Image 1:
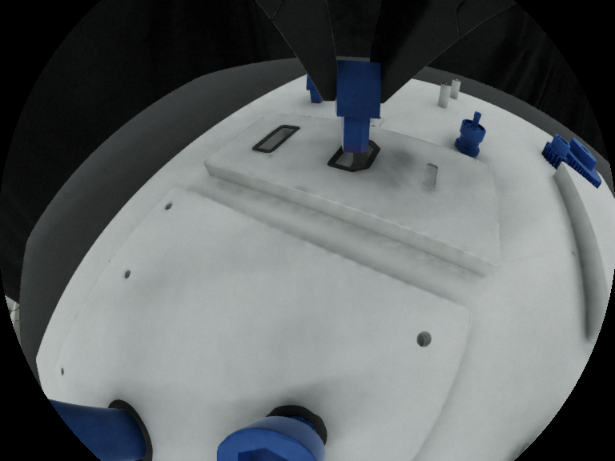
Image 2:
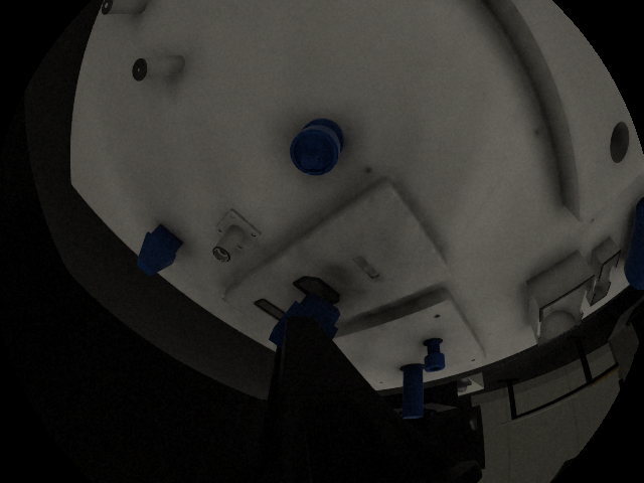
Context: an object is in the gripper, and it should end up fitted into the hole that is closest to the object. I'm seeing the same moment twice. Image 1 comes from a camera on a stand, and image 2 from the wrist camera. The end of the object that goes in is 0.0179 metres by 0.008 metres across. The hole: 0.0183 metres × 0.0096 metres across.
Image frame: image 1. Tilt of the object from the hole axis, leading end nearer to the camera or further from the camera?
Nearer
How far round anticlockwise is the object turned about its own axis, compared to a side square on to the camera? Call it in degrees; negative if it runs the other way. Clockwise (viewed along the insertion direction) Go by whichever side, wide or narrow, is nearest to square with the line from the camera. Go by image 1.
6
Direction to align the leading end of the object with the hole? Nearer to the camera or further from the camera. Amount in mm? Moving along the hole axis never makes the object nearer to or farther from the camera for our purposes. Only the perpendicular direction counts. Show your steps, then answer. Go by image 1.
Image 1: leading end at (353, 146), hole at (356, 152)
Image 2: leading end at (323, 305), hole at (318, 291)
Let g be the gap along the axis, d the offset away from image 1's camera, and s the offset to the right in image 1
s ≈ -1.3 mm
In image 1 it looks 2.2 mm out along the axis: 0.84 g + 0.55 d + 0.01 s = 2.2
In image 2 it looks 3.5 mm across the axis (right is positive): -0.95 d + 0.31 s = 3.5
Solving: g = 5.3 mm, d = -4.1 mm
=> Further, 4.1 mm
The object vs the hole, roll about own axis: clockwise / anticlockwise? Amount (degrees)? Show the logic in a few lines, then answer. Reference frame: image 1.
Across its leading end, its midline runs from (341, 145) to (365, 146)
Matched to the hole, that would run from (342, 144) to (364, 148)
So it's rolled about 25° anticlockwise
=> Anticlockwise, 25°
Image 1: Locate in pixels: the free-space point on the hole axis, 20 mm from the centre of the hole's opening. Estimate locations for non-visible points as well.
(357, 102)
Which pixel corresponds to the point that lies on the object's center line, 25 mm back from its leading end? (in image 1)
(354, 72)
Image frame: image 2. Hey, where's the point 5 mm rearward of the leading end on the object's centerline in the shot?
(318, 312)
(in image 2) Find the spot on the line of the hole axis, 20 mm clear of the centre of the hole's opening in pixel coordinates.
(310, 328)
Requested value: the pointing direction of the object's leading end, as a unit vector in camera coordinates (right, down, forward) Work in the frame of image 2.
[0.43, -0.45, 0.78]
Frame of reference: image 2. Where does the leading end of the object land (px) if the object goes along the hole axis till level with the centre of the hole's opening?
(325, 296)
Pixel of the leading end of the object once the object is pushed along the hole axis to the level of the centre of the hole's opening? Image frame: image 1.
(353, 159)
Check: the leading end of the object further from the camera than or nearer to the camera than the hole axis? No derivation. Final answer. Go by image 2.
Further
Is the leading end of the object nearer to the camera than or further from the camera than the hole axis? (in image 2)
Further
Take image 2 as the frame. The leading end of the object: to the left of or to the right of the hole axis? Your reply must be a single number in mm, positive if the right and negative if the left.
3.5
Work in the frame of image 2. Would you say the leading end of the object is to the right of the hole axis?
Yes
